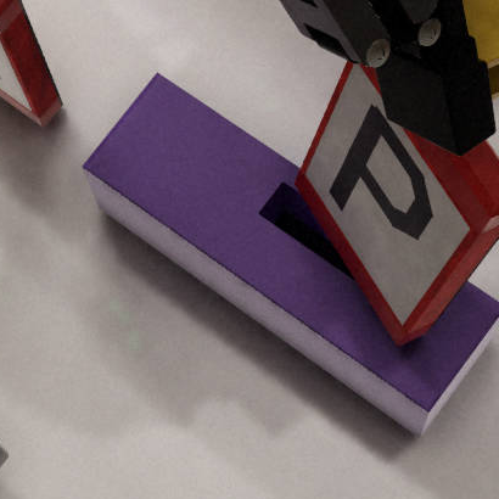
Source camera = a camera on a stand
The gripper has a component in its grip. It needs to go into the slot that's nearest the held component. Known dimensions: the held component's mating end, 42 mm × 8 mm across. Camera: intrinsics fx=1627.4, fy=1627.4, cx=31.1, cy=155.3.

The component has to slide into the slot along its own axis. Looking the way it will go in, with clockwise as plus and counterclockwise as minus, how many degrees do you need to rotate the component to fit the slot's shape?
-23.6°
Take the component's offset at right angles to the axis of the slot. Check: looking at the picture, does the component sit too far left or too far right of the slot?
Too far right
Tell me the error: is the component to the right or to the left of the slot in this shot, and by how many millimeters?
To the right, 1.6 millimeters
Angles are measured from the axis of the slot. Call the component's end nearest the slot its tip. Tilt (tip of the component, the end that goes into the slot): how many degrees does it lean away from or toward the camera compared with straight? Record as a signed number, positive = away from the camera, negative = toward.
-8.5°
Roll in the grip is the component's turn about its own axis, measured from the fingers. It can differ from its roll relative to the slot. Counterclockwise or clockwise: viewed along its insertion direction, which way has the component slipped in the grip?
It has slipped clockwise in the grip.
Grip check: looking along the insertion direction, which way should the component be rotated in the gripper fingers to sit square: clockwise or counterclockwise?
Counterclockwise
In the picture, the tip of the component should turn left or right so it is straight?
right
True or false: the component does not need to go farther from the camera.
False
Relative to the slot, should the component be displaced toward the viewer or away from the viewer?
Away from the viewer
